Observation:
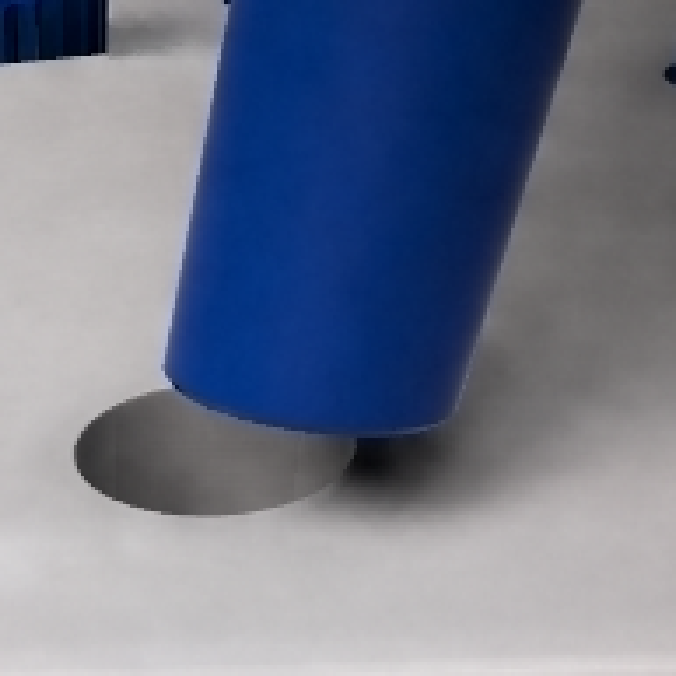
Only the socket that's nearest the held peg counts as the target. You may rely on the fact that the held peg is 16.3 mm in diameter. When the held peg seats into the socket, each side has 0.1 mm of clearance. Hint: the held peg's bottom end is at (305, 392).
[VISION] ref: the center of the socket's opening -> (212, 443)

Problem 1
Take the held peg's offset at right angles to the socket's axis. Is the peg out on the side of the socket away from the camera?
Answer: No
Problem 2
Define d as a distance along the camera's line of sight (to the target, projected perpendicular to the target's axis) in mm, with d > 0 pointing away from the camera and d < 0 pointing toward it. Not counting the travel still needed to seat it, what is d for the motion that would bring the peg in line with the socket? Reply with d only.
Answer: 5.2
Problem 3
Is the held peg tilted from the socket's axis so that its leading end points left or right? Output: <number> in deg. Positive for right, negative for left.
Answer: -8
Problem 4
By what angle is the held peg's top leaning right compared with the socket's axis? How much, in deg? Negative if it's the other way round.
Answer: +8
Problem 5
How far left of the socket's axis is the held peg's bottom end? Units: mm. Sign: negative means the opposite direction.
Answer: -5.1
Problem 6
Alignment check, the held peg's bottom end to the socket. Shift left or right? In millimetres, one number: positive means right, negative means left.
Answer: -5.1
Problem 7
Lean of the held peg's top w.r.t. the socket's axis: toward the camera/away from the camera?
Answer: Away
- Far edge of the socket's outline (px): (219, 380)
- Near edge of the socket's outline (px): (203, 514)
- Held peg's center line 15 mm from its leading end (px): (382, 80)
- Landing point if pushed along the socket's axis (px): (295, 485)
